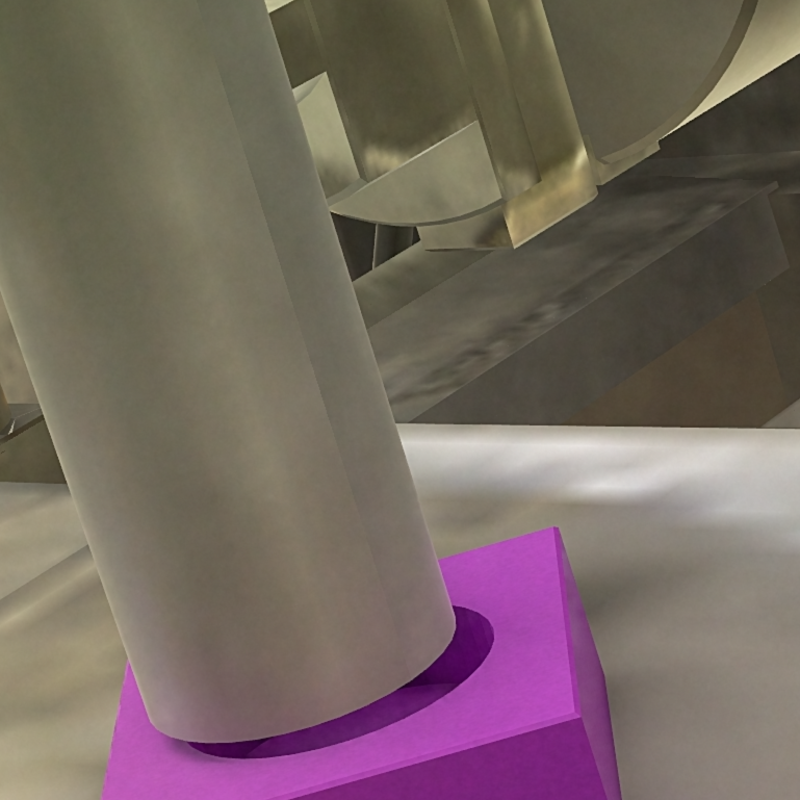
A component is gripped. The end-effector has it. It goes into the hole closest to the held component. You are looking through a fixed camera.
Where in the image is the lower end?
[301, 664]

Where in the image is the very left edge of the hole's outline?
[181, 732]

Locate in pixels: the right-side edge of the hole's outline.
[492, 625]

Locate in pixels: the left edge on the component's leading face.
[147, 715]

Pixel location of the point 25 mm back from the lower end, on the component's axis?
[249, 505]

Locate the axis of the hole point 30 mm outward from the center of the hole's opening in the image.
[272, 487]

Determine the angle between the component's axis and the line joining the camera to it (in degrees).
68

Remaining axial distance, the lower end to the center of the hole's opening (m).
0.003 m

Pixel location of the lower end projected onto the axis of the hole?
[330, 658]

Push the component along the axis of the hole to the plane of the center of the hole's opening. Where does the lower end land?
[308, 685]

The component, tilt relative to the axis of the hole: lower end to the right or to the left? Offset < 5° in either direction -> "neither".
neither

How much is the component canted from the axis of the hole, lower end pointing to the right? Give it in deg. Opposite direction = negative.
-1

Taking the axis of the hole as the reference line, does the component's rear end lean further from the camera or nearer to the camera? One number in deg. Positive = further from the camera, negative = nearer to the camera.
-1

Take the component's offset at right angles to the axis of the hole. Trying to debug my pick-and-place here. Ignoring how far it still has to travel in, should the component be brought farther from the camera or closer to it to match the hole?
Closer

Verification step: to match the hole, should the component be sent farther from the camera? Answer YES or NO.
NO
